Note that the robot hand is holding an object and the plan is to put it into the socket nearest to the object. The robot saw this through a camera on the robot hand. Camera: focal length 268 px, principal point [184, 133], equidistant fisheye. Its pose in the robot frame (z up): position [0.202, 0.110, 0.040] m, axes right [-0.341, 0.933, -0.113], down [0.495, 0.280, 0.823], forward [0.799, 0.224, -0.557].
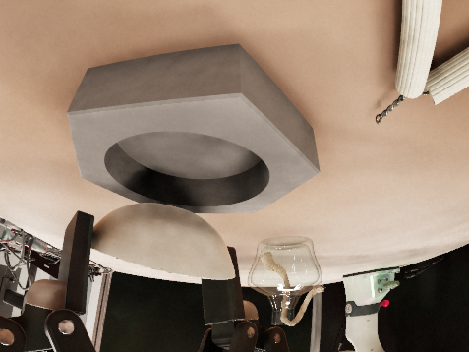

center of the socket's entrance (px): [185, 179]
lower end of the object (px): [170, 207]
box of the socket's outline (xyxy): [104, 131, 269, 206]
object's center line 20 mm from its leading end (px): [160, 251]
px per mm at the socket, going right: 2.6
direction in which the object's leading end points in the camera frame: [0.21, -0.90, 0.39]
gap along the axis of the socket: 5.6 mm
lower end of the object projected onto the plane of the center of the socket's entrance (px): [172, 196]
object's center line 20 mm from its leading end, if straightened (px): [164, 251]
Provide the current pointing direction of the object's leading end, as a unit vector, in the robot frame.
[-0.21, 0.03, -0.98]
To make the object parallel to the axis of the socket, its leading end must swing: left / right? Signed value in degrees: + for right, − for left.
-5
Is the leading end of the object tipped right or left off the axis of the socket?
right
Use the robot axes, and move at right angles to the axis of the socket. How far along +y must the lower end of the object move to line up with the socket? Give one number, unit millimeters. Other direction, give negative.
-1.3
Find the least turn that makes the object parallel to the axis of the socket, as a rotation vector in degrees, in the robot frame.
[-2, -12, 0]
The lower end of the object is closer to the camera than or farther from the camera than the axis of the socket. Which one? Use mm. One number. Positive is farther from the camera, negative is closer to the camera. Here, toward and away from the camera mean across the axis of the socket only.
20.8
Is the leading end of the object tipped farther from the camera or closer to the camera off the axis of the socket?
closer
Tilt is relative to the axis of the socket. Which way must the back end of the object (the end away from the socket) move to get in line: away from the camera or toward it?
Toward it
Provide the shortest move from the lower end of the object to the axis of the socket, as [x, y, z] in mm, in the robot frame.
[-21.3, -1.3, 0.0]
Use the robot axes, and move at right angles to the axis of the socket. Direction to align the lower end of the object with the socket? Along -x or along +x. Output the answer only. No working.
-x
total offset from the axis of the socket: 21.3 mm
